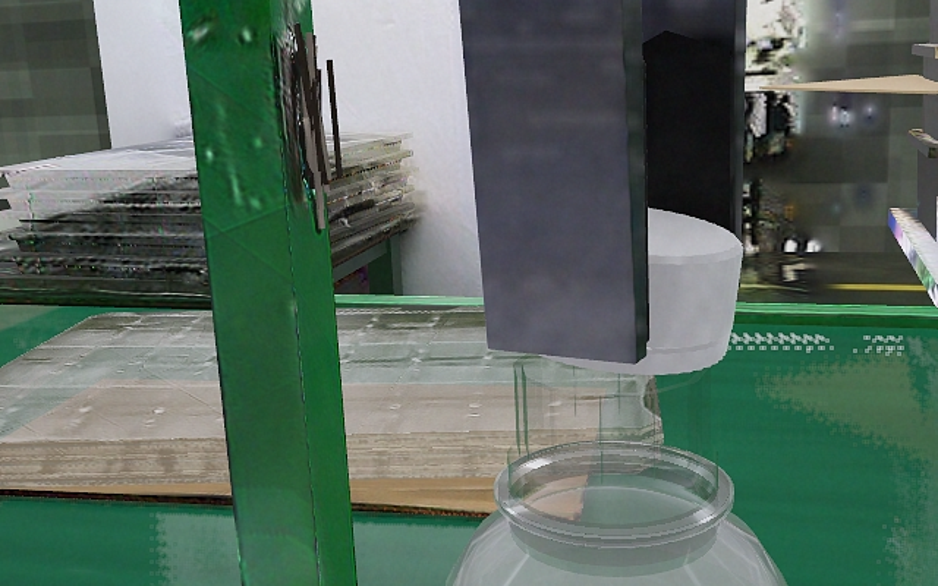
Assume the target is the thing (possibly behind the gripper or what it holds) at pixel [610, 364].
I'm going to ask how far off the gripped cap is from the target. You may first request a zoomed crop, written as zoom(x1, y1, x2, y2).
zoom(430, 190, 770, 530)
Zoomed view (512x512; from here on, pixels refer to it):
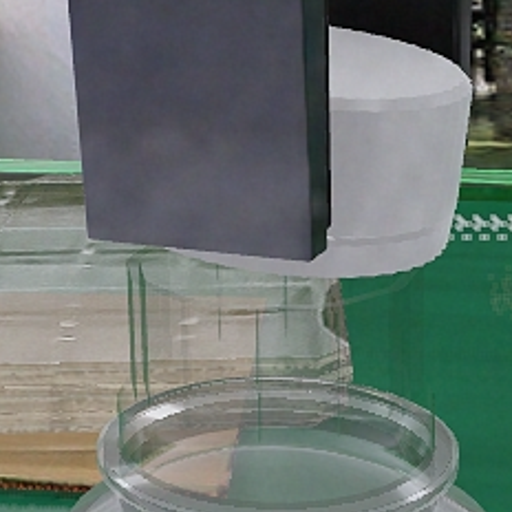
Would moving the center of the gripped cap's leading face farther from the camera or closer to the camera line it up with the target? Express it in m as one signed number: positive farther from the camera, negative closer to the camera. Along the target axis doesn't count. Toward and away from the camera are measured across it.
-0.0005
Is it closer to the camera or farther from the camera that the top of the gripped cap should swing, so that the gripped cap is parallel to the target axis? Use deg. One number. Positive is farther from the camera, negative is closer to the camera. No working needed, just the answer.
2.5
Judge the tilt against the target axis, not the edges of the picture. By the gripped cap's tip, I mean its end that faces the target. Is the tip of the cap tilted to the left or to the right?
The tip is tilted to the left.
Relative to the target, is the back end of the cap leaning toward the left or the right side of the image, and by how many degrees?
Toward the right side, 7.7 degrees
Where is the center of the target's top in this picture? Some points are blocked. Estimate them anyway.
[272, 262]
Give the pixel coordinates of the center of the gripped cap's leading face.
[273, 214]
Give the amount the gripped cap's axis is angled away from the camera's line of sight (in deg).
71.8°
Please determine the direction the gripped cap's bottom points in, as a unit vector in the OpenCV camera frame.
[-0.08, 0.95, 0.29]
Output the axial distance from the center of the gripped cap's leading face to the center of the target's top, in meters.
0.0054 m
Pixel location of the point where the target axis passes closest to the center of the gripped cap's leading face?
[271, 216]
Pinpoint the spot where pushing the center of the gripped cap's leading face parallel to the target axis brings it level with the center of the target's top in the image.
[274, 261]
